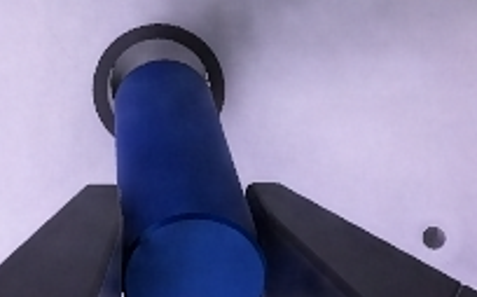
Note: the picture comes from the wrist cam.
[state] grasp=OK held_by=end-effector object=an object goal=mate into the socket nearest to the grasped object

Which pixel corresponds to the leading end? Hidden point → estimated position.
(163, 104)
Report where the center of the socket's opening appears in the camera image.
(158, 89)
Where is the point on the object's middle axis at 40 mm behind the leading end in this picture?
(186, 235)
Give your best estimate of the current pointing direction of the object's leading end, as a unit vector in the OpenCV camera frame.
[0.01, -0.30, 0.95]
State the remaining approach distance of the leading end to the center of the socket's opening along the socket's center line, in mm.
Hard to tell from nearly end-on: probably 0 to 14 mm. A side view would settle it.
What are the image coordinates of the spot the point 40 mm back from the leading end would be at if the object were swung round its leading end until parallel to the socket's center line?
(160, 152)
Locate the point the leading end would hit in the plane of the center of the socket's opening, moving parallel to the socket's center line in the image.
(163, 101)
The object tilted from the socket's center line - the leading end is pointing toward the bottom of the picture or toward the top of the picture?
Up
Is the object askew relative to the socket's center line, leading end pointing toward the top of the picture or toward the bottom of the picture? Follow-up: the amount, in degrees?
Up, 15 deg
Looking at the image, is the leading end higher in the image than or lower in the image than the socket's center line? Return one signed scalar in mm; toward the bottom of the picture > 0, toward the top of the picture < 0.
2.0
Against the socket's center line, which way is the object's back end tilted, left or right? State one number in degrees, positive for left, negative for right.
-4
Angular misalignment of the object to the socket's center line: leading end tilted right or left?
Left
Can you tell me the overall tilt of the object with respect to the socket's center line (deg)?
15 deg
